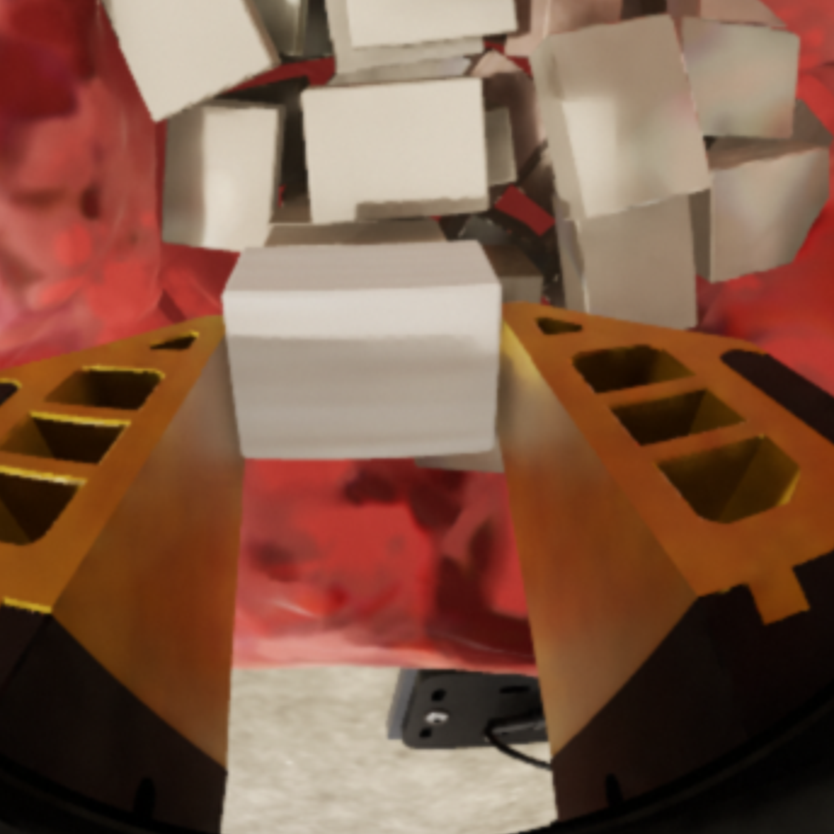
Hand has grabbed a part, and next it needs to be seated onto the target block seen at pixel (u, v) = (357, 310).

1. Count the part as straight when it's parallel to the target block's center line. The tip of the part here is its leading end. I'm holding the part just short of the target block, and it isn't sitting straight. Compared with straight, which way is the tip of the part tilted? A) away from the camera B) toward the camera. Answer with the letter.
B

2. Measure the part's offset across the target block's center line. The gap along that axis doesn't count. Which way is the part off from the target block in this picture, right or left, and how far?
Right, 1 mm

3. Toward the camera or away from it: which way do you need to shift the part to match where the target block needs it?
Away

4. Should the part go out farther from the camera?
Yes

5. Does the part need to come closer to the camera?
No.
